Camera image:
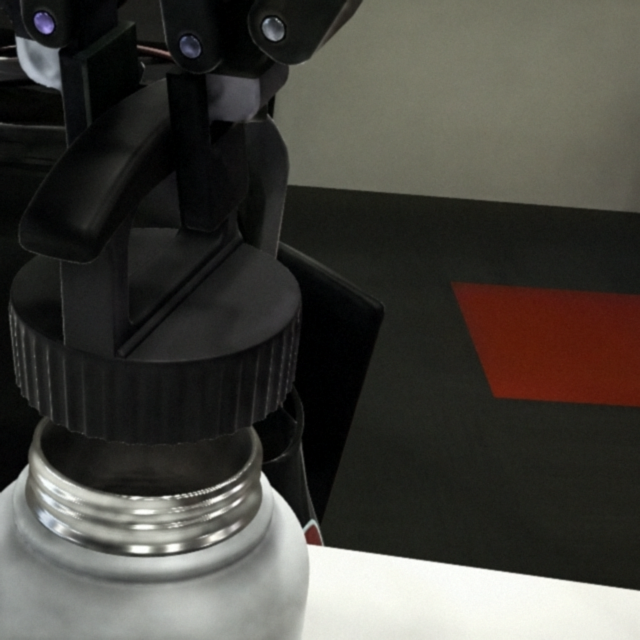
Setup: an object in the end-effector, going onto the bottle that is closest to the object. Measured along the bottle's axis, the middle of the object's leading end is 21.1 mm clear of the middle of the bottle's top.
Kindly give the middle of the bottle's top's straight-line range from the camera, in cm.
31.6 cm
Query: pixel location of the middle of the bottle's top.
(147, 436)
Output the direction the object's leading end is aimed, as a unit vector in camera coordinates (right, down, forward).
[-0.07, 0.87, 0.48]
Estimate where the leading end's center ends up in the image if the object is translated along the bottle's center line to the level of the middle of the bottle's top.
(153, 441)
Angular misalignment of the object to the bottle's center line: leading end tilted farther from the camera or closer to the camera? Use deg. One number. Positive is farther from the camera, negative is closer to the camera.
4
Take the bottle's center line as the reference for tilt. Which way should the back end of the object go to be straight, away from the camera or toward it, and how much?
Away from the camera, 4 degrees.
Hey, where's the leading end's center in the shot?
(157, 367)
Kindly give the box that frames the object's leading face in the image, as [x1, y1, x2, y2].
[15, 302, 294, 446]
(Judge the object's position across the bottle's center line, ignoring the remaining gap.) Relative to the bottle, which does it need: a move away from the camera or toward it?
away
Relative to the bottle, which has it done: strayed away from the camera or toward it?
toward
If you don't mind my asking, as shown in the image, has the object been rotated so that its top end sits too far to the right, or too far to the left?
Its top end sits 2° too far to the left.
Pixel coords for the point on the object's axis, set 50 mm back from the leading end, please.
(159, 179)
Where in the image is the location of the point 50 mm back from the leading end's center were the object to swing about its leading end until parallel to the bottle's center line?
(167, 174)
